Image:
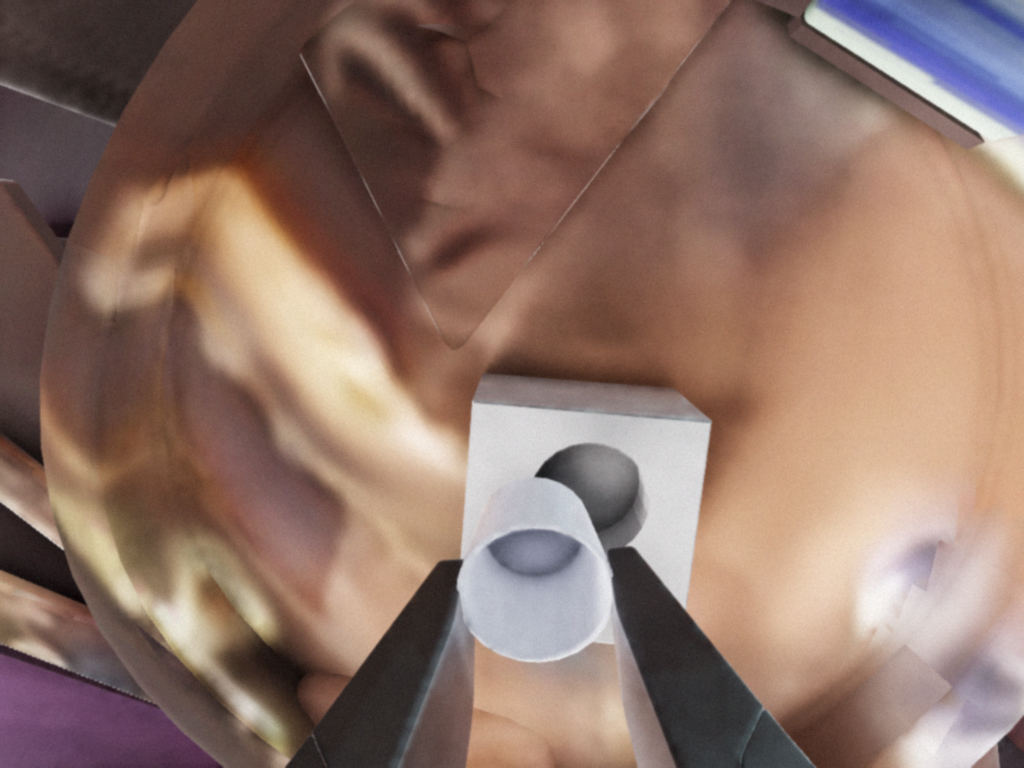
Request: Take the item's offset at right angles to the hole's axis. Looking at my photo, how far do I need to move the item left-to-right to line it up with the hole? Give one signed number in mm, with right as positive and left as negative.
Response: +10.0 mm

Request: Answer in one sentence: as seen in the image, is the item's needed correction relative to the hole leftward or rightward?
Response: Its needed correction is rightward.

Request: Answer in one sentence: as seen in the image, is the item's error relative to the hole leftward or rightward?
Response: Its error is leftward.

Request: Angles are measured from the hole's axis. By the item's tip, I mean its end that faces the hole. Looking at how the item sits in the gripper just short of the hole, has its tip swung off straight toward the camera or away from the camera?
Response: Its tip has swung 6.6° toward the camera.

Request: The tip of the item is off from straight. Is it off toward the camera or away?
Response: toward

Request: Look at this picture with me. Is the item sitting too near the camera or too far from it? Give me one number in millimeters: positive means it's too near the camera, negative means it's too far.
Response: +1.7 mm
